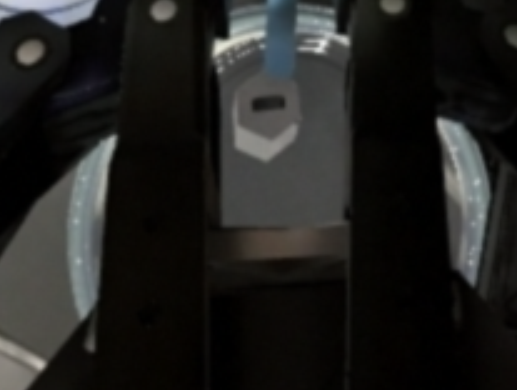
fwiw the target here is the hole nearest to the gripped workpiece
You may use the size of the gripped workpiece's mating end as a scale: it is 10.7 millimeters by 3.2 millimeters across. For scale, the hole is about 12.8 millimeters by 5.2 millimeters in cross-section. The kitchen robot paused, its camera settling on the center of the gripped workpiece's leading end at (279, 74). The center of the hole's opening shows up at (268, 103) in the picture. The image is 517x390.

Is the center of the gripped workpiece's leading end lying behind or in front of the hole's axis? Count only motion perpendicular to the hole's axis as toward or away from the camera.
behind

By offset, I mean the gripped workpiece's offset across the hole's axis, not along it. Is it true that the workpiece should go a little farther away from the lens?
No

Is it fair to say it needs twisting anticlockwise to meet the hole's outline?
Yes

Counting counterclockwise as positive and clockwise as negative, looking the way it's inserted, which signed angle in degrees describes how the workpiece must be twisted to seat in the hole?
17°

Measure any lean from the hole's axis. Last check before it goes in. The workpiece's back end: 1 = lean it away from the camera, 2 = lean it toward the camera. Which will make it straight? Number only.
1

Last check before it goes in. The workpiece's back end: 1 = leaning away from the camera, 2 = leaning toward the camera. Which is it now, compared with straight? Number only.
2

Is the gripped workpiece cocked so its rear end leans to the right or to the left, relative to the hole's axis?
left

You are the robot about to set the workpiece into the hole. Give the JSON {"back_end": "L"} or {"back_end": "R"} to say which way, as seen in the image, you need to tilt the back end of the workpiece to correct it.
{"back_end": "R"}

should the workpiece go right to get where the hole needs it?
no

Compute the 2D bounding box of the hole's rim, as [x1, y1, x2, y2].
[251, 95, 285, 111]

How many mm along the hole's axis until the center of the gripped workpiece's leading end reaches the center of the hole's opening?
Hard to tell at this size: probably 19 to 51 mm. A closer look would help.

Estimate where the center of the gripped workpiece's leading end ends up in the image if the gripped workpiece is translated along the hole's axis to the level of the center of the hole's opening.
(274, 94)

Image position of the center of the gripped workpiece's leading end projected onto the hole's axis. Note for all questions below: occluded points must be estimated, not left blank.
(272, 83)

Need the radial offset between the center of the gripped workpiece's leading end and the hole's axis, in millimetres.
4 mm
